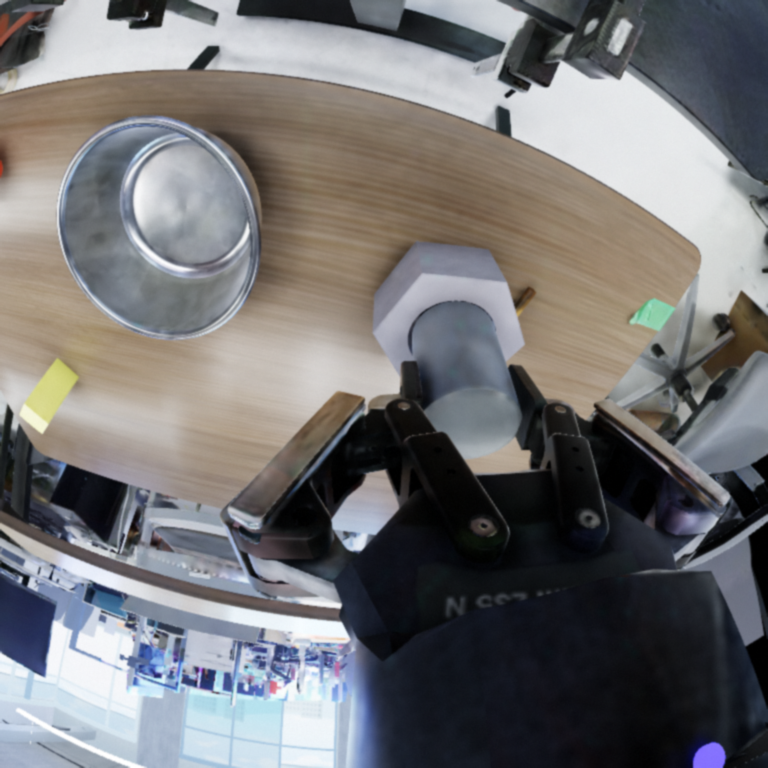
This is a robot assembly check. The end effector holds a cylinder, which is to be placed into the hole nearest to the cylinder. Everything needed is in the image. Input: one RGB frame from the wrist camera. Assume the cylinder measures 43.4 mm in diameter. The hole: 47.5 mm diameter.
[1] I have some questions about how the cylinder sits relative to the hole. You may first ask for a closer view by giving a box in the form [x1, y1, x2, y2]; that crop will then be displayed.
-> [310, 230, 540, 460]
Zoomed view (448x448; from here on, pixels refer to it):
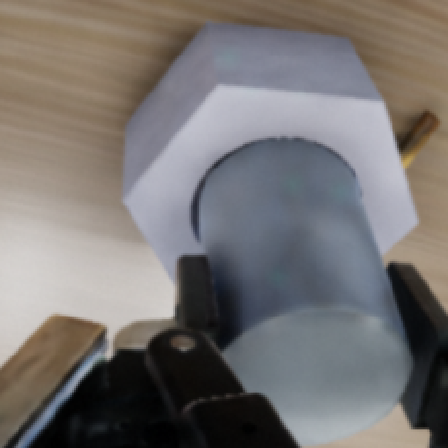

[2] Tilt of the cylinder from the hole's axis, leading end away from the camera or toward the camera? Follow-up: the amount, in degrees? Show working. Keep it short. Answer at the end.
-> Leading end at [279, 208]
50 mm back along its center line: [304, 343]
If it were straight, that would be at [309, 346]
The difference has a component of 3.9 px toward the camera
At about 3.04 px/mm, that's 3.9 / 3.04 = 1.3 mm
Its back end leans asin(1.3 / 50) = 1° that way, so its leading end points away from the camera
So: Away, 1°

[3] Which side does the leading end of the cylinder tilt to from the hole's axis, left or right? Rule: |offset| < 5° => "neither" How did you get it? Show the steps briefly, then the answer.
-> Leading end at [279, 208]
50 mm back along its center line: [304, 343]
If it were straight, that would be at [309, 346]
The difference has a component of 4.9 px left
At about 4.58 px/mm, that's 4.9 / 4.58 = 1.1 mm
Its back end leans asin(1.1 / 50) = 1° that way, so its leading end points right
So: neither

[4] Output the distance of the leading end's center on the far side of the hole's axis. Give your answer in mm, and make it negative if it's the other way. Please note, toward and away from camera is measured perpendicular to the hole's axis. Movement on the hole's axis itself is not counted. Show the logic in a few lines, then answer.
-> Leading end at [279, 208], hole at [277, 212]
Gap along the axis ≈ 1.8 mm
Pushed straight in, it lands at [278, 204]
Its miss has a component of 7.5 px toward the camera
Scale that way ≈ 2.92 px/mm
Offset = 7.5 / 2.92 = 2.6 mm
So: -2.6

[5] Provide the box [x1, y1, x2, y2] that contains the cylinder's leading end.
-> [198, 137, 358, 269]

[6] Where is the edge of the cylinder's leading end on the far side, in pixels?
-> [292, 267]

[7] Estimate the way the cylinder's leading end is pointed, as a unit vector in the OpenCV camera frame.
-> [0.03, -0.68, 0.73]

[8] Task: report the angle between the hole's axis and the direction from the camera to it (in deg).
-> 38°
